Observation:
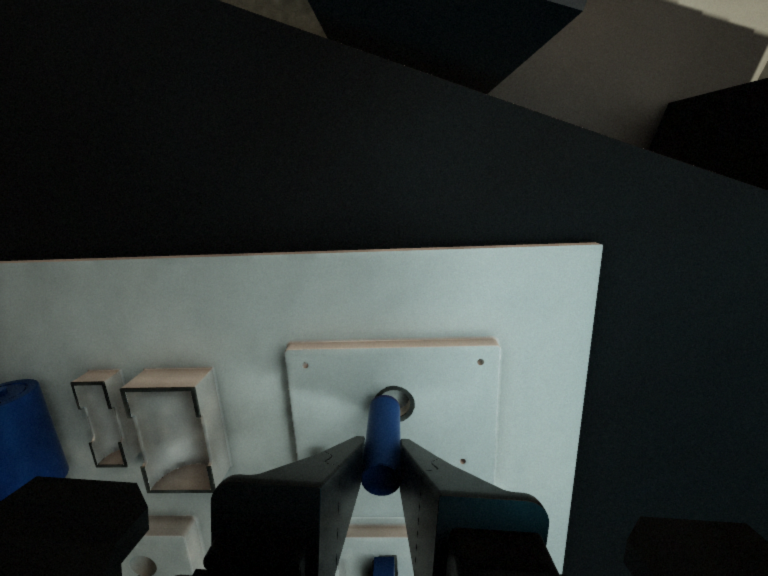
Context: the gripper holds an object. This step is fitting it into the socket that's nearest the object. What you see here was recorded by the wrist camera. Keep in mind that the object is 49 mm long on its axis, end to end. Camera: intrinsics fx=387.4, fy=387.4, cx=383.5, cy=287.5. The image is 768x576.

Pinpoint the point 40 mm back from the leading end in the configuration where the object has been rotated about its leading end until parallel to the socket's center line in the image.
[381, 463]

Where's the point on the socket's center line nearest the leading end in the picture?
[393, 410]

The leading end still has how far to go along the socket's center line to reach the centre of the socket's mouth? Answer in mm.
5 mm

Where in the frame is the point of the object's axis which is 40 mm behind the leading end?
[381, 463]

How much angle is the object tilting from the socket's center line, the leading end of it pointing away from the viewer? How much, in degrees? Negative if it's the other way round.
0

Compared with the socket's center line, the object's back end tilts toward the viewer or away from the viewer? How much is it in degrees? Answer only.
0 deg

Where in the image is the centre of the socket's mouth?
[394, 404]

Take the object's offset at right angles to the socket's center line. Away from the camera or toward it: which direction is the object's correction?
Away from the camera.

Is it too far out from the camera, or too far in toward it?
Too far in toward the camera, 1 mm.

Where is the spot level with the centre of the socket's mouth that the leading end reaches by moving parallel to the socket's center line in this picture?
[384, 401]

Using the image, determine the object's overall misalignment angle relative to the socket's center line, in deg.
0 deg
